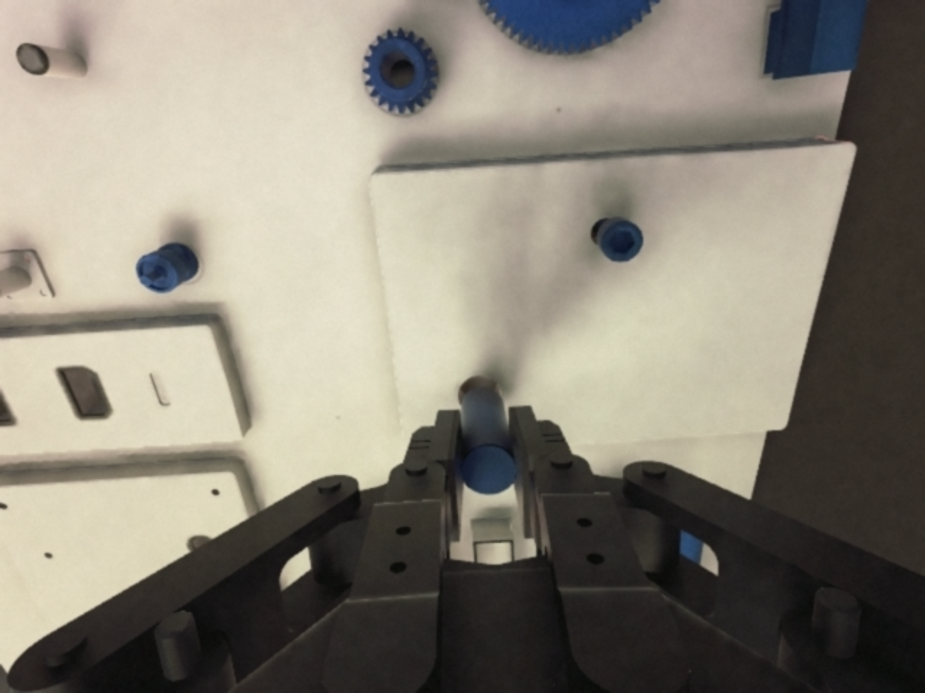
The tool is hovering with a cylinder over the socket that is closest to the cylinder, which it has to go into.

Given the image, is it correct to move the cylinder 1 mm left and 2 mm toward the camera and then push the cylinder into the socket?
Not yet. Swing the cylinder's tail end 11° away from the camera, pivoting on its leading end. Then make that move, and guide it straight in.

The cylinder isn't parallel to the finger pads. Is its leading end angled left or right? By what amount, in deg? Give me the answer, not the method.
1° left
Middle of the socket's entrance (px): [479, 395]
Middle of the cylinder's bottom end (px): [482, 406]
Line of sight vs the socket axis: 30°
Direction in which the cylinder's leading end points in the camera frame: [0.00, -0.24, 0.97]
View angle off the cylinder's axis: 21°
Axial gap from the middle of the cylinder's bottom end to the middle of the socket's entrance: 5 mm
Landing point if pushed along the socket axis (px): [481, 400]
